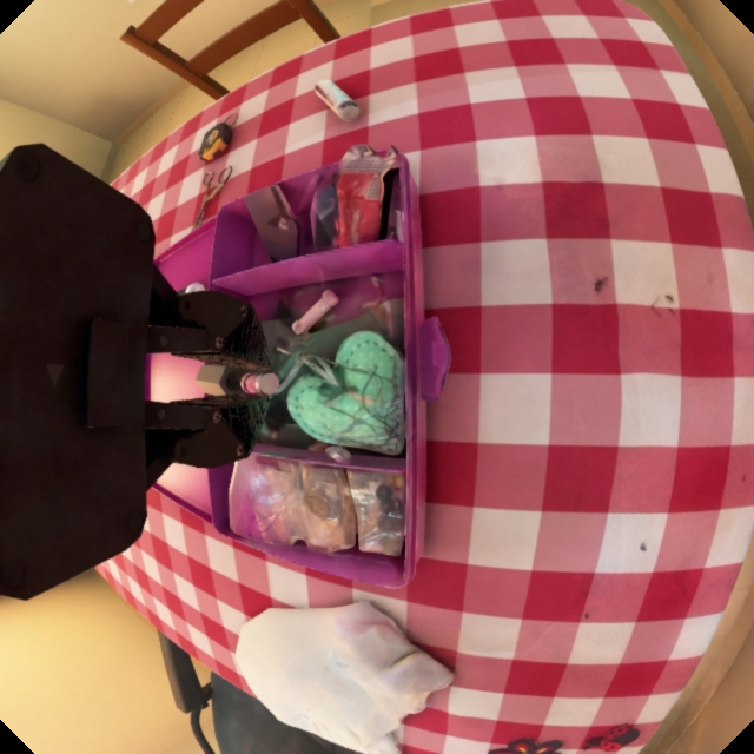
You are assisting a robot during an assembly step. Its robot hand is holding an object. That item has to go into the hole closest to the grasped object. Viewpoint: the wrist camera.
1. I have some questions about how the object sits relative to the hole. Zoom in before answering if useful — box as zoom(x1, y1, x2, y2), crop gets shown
zoom(190, 330, 320, 460)
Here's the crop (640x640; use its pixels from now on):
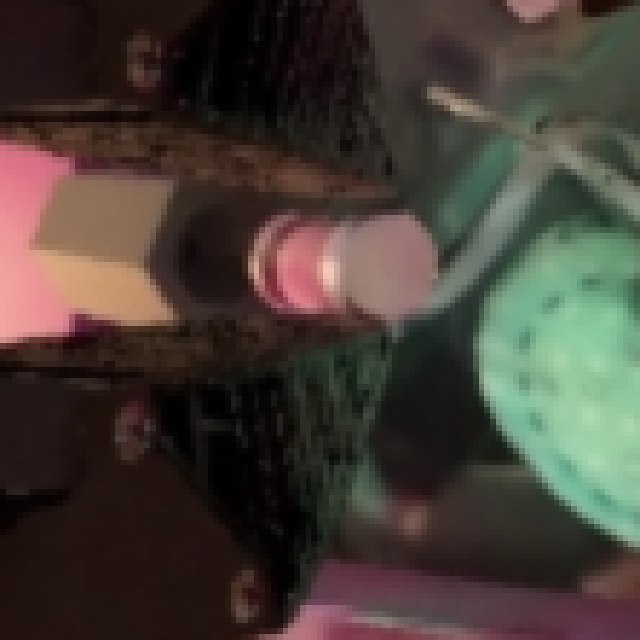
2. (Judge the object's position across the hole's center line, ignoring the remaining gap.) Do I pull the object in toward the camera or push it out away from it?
Pull it in toward the camera, 1.8 mm.
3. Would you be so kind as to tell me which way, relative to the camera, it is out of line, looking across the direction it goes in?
Away from the camera
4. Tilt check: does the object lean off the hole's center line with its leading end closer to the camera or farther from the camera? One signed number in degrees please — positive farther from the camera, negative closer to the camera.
15.6
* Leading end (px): (294, 262)
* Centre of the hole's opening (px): (220, 255)
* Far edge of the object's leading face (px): (340, 268)
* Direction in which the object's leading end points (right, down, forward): [-0.59, -0.04, 0.81]
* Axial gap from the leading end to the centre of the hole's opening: 0.0171 m
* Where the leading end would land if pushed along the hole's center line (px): (231, 253)
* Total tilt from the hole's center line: 15.6 degrees
